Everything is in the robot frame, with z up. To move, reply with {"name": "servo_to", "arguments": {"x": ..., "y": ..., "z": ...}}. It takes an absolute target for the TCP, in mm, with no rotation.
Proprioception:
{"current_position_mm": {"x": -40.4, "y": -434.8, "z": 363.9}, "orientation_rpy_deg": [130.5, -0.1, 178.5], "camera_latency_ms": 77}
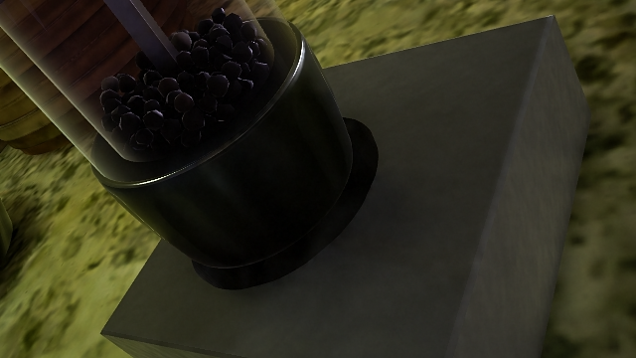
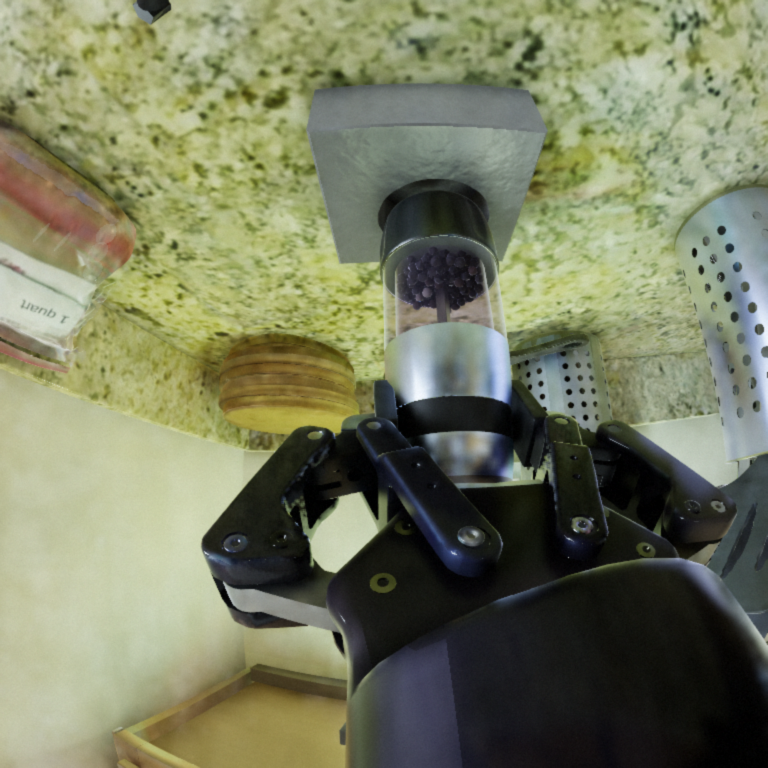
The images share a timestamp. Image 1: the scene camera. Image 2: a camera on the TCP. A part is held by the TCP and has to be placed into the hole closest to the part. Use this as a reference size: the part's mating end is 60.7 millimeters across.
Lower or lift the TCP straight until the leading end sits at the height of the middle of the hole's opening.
{"name": "servo_to", "arguments": {"x": -40.4, "y": -434.8, "z": 360.8}}
